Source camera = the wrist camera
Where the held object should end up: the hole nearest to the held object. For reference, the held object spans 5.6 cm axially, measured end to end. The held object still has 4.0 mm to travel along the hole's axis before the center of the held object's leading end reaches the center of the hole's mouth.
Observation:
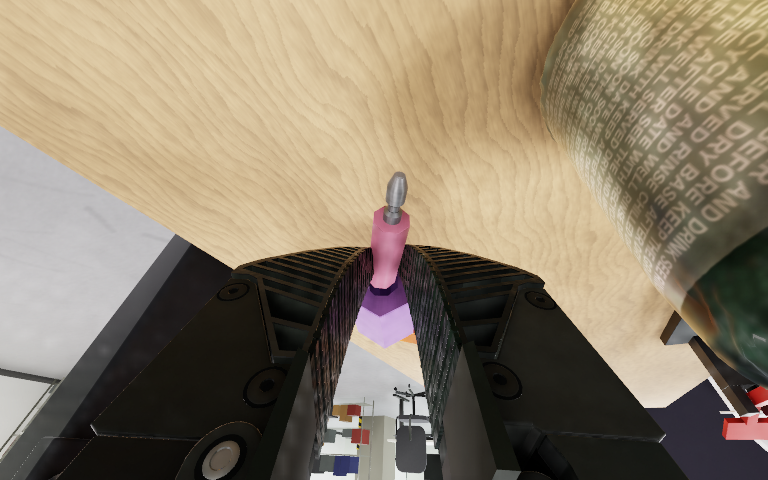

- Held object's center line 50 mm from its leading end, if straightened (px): (370,183)
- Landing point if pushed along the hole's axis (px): (381,281)
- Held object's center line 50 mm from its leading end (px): (396,190)
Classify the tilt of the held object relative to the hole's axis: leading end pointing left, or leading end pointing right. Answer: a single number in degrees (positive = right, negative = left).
-8
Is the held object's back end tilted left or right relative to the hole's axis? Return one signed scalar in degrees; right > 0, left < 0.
8
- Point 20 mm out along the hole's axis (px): (379,254)
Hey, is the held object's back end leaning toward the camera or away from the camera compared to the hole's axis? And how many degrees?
Toward, 4°
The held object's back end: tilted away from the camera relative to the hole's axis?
No
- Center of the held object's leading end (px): (381,276)
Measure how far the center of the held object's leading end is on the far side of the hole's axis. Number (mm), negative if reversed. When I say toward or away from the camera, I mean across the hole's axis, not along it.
0.3
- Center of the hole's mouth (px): (382,281)
